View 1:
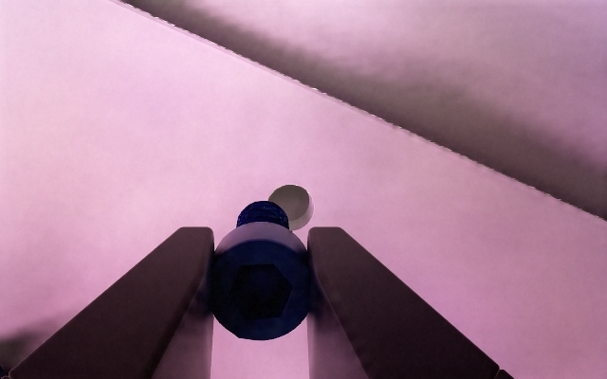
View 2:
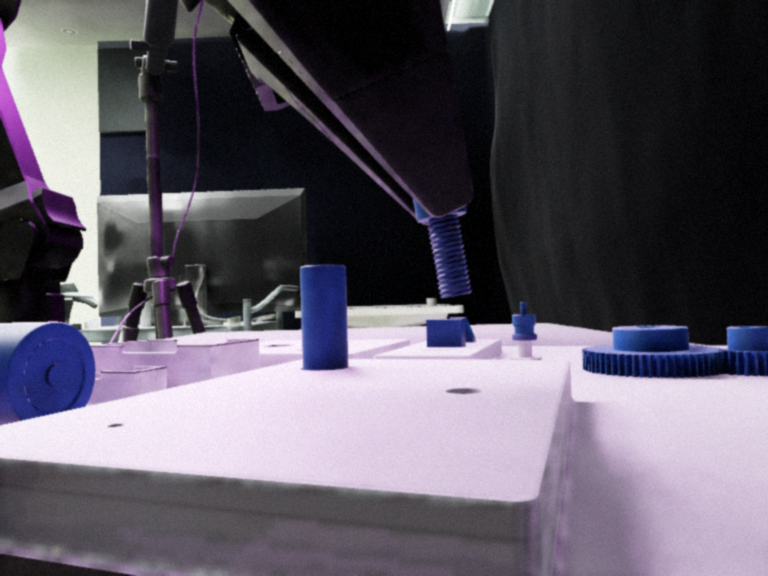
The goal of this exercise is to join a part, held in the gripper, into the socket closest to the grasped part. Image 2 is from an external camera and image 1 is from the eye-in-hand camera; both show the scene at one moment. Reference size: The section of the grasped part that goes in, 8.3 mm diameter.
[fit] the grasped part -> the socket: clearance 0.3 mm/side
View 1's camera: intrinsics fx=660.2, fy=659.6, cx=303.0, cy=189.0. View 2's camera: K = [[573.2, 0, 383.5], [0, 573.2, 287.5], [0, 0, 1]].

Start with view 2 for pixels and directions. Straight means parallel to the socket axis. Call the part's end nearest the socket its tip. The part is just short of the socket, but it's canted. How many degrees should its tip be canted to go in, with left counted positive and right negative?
+8.0°
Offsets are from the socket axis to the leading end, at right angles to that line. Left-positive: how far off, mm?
1.2 mm
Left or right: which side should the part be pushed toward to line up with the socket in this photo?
right
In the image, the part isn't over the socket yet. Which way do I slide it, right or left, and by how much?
Right, 1.2 mm
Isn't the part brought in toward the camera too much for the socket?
No
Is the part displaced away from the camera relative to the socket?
Yes
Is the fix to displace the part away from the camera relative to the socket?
No
